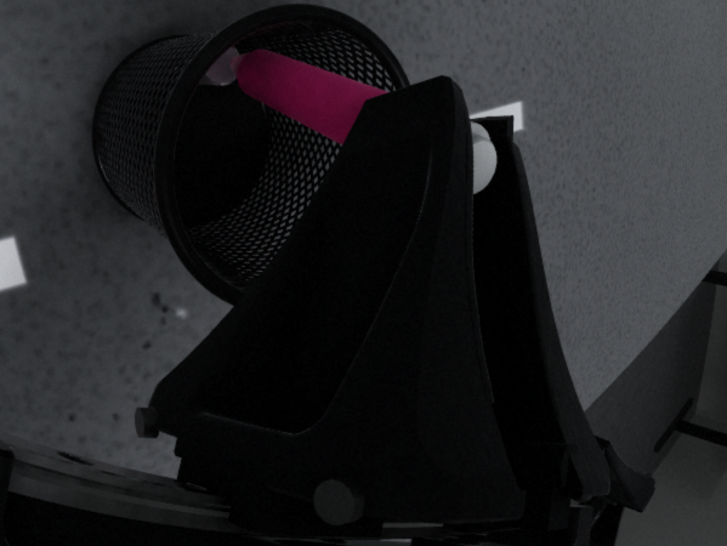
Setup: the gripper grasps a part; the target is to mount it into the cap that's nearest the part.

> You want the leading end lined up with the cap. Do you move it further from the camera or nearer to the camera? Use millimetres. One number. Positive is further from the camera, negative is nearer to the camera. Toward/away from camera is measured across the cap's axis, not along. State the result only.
1.9
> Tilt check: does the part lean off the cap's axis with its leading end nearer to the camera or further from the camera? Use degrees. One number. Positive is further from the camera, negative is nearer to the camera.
4
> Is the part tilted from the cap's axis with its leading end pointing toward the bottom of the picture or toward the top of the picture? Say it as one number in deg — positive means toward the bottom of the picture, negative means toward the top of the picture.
-10
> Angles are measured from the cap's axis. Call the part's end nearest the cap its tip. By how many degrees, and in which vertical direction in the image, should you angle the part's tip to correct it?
10° down
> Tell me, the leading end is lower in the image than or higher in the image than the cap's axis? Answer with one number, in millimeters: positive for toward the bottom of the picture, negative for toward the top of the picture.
-0.7
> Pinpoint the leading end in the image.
(233, 61)
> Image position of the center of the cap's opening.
(222, 63)
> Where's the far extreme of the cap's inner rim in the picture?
(239, 63)
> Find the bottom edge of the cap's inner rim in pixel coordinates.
(222, 83)
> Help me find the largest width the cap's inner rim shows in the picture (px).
39
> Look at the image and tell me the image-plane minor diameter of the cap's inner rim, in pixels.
34
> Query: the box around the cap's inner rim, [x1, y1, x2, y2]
[205, 44, 239, 83]
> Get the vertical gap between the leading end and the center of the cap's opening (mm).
13.0
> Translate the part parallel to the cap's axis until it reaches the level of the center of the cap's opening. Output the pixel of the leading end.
(218, 62)
